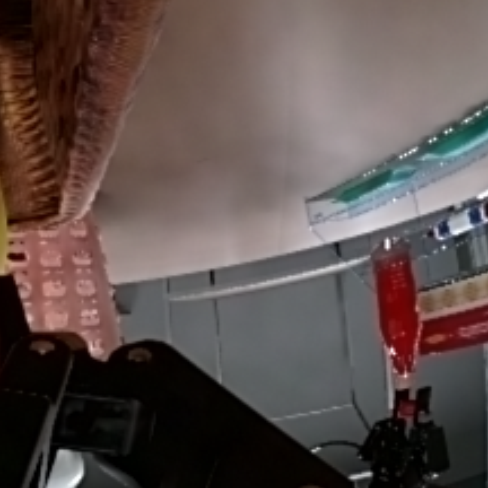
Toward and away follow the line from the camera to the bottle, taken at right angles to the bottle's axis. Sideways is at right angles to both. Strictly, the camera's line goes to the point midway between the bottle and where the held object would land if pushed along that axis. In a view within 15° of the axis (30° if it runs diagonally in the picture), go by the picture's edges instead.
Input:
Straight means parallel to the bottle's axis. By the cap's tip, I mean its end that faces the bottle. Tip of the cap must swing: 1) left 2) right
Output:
1
